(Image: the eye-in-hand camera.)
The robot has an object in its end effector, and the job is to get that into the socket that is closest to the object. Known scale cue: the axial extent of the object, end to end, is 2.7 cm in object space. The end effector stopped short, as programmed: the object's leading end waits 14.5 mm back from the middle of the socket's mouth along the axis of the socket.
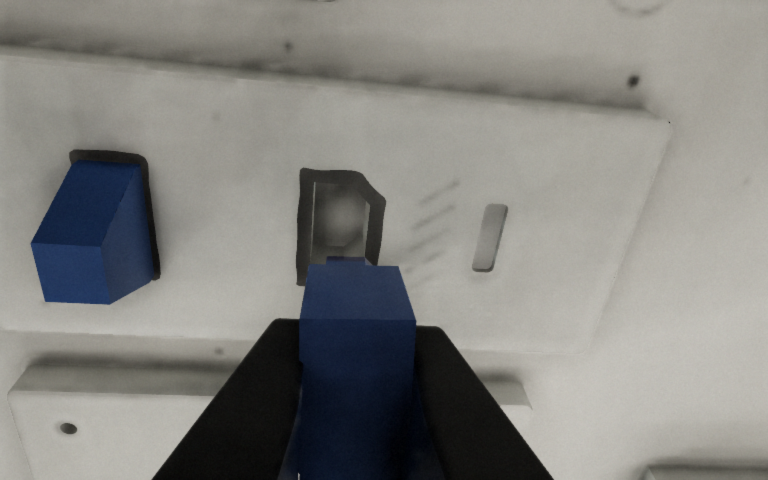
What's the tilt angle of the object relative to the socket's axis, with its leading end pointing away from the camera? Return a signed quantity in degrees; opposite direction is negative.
12
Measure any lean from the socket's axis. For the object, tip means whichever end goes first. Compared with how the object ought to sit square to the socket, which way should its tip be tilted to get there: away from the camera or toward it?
Toward it
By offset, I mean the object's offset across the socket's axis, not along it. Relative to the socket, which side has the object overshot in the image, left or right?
Right
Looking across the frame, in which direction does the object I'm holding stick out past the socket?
To the right.
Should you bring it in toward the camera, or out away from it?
In toward the camera
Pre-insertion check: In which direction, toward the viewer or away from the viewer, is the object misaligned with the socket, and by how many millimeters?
Away from the viewer, 5.6 mm
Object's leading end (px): (350, 307)
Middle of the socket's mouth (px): (339, 232)
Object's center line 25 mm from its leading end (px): (354, 399)
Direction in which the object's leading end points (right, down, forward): [-0.08, -0.28, 0.96]
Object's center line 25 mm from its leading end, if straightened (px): (353, 437)
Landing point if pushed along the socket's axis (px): (349, 260)
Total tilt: 12 degrees
